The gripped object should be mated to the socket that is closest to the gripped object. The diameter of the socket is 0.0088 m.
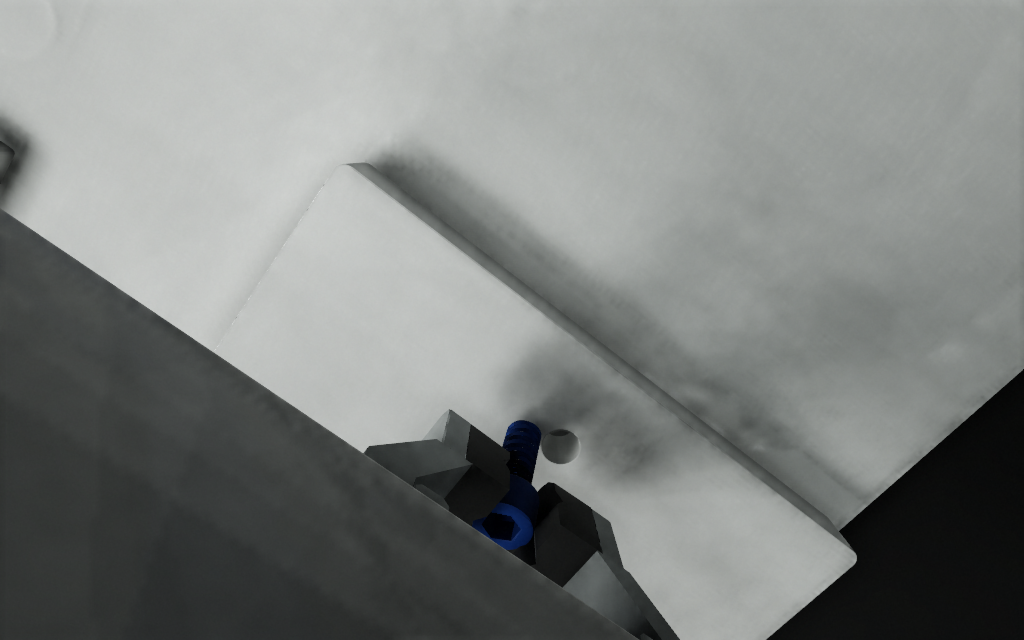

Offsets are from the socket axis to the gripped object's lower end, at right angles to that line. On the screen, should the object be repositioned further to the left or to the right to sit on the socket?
It should be repositioned further to the right.
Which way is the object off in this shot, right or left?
It's off to the left.
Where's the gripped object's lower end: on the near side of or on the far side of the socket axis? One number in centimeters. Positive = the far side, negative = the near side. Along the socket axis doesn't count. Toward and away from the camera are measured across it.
-0.48
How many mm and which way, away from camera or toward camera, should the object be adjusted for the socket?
4.8 mm away from the camera.
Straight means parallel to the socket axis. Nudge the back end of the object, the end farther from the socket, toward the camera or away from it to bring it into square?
Toward the camera
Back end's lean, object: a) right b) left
b
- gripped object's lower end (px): (524, 432)
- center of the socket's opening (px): (560, 447)
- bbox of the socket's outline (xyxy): [542, 429, 579, 463]
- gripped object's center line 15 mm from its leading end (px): (512, 478)
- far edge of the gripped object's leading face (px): (525, 446)
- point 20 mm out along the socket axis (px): (564, 496)
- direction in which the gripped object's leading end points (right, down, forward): [0.17, -0.46, 0.87]
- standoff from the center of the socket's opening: 0.21 cm
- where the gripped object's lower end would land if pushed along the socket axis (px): (524, 428)
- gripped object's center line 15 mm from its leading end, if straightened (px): (522, 467)
